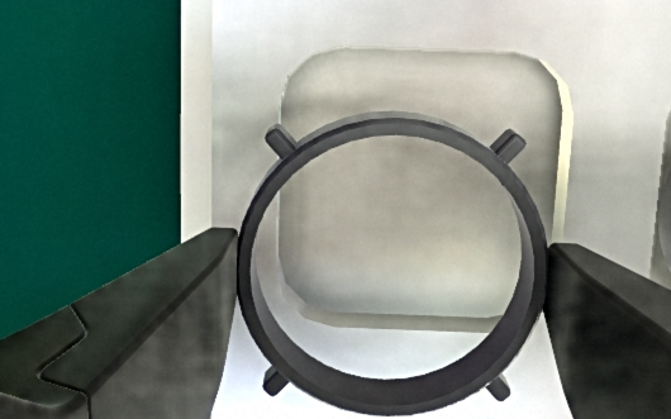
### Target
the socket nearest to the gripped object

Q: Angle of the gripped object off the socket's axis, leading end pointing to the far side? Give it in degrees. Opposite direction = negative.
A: +0.3
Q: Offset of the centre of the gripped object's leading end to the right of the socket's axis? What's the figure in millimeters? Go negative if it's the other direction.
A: -8
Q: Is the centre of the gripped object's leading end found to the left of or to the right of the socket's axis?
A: left
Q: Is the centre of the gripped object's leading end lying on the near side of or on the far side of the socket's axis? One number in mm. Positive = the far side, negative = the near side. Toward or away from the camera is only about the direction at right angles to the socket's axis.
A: +2
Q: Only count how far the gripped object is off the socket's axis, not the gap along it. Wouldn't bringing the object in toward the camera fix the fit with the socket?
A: Yes
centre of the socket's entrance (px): [421, 193]
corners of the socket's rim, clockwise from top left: [279, 42], [579, 52], [555, 336], [272, 326]
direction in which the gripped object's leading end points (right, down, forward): [0.00, -0.14, 0.99]
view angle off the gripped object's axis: 21.5 degrees
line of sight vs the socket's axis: 18.0 degrees
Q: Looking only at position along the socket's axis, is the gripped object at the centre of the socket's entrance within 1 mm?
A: no
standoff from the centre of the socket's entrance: 18 mm
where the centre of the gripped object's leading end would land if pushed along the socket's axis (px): [381, 218]
